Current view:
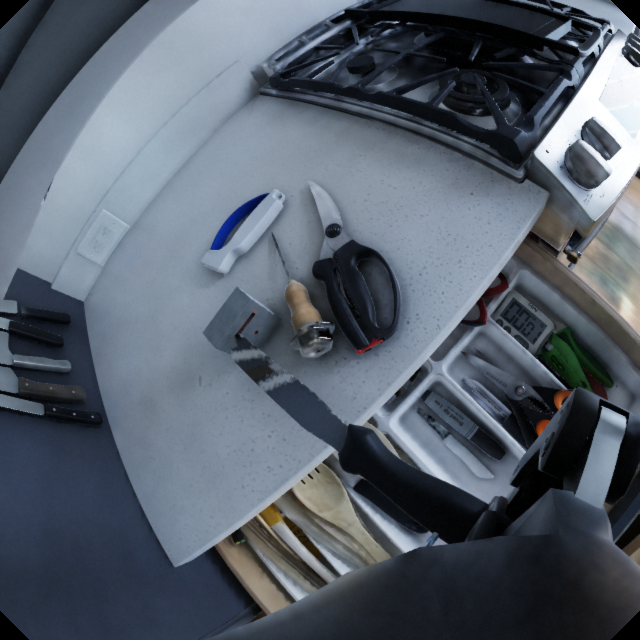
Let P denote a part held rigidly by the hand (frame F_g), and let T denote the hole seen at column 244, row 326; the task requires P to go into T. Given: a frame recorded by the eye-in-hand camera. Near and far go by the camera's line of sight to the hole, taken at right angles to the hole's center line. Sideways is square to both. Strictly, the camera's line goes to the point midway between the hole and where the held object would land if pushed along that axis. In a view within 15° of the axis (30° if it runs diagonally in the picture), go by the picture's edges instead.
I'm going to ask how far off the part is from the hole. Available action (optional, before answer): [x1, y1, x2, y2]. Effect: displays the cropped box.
[190, 290, 330, 430]
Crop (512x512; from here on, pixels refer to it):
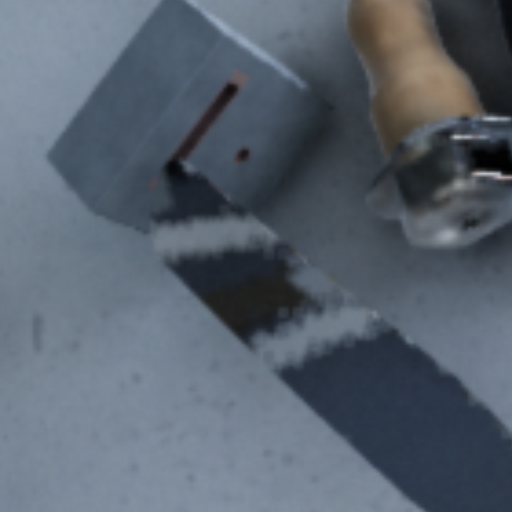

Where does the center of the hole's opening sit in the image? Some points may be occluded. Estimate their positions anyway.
[198, 132]

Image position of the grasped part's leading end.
[154, 194]

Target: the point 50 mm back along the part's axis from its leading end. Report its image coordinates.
[255, 287]

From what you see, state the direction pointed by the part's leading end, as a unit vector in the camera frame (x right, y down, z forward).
[-0.67, -0.36, 0.65]

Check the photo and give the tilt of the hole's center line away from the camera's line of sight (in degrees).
51 degrees

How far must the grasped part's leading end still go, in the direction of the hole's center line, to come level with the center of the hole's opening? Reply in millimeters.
7.6 mm

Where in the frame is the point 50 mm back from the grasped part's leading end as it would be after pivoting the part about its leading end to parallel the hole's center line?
[269, 316]

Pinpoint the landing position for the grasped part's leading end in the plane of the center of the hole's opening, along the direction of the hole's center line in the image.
[138, 178]

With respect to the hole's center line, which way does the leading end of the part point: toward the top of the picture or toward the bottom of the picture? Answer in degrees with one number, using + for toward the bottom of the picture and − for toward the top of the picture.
3

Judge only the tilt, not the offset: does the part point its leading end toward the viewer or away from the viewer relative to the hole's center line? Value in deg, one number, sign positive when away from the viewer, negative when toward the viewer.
13

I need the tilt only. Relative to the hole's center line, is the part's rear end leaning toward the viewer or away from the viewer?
toward

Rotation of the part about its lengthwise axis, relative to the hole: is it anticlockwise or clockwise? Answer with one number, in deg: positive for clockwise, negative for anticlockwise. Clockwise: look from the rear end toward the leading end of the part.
-25

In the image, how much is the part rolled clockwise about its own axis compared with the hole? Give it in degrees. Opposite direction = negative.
-25

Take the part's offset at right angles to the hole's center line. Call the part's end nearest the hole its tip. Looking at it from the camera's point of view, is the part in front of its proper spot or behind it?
front
